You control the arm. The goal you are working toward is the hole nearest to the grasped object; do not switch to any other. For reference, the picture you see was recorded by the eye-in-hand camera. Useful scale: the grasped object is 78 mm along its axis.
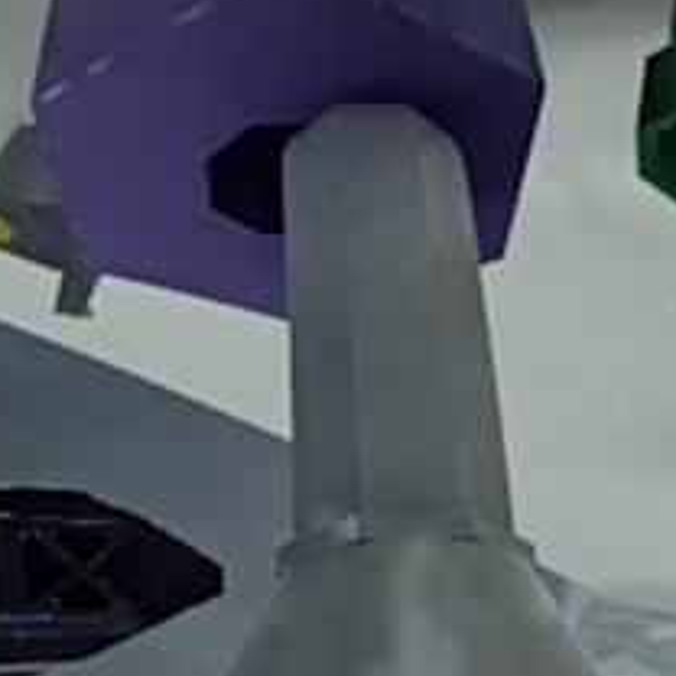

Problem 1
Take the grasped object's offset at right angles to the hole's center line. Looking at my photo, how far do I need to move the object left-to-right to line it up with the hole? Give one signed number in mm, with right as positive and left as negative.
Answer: -10.4 mm

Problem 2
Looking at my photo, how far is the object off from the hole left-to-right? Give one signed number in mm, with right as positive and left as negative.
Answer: +10.4 mm

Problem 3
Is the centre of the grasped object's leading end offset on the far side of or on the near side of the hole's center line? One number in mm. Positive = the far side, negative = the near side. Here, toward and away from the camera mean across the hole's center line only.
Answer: -5.4

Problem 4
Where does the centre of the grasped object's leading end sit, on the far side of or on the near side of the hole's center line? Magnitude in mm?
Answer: 5.4 mm to the near side

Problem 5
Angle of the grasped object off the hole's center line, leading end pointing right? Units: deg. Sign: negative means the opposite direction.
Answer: 0

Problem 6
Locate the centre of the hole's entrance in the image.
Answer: (292, 182)

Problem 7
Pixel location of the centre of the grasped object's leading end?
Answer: (369, 158)

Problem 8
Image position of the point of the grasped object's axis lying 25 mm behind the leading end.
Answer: (383, 305)

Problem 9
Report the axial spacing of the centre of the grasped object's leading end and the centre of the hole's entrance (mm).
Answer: 1.2

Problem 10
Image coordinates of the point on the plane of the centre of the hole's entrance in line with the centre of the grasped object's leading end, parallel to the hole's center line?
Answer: (368, 152)

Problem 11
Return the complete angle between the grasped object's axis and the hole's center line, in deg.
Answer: 2
